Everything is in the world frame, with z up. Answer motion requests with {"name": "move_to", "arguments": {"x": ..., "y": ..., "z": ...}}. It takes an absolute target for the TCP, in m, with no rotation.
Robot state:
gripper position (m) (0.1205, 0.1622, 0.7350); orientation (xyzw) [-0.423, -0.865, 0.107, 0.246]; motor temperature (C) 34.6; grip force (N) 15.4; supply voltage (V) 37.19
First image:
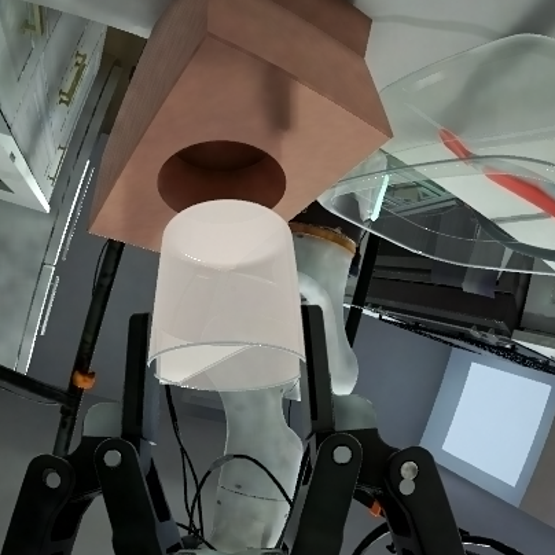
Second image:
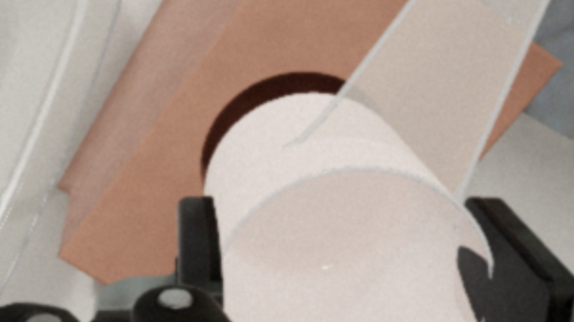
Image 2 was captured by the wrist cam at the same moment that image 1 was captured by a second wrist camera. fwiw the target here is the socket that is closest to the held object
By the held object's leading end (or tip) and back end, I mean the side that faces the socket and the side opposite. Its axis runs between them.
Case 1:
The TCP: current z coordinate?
0.7350 m

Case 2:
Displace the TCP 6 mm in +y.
{"name": "move_to", "arguments": {"x": 0.1205, "y": 0.1682, "z": 0.7350}}

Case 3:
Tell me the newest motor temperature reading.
34.6 C
